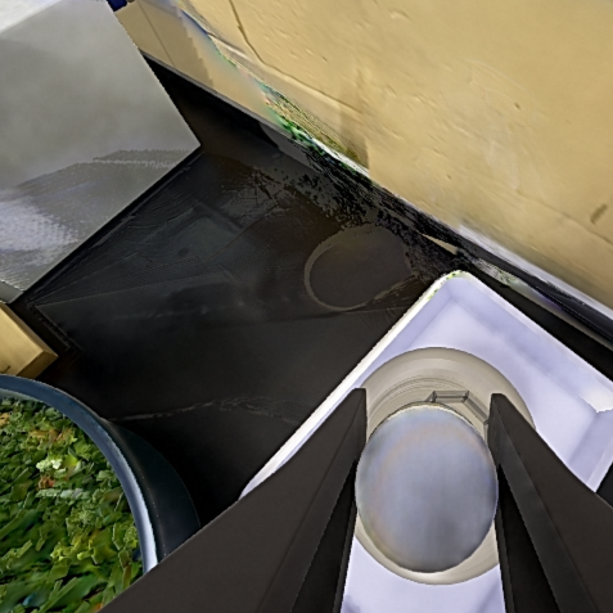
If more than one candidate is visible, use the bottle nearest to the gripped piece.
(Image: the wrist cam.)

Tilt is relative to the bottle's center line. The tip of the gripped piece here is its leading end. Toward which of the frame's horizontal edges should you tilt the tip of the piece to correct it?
Toward the bottom edge
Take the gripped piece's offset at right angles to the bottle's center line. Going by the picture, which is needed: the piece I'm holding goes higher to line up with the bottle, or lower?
higher
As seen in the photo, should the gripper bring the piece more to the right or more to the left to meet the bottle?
It should bring it more to the right.
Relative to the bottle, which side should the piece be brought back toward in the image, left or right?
Right
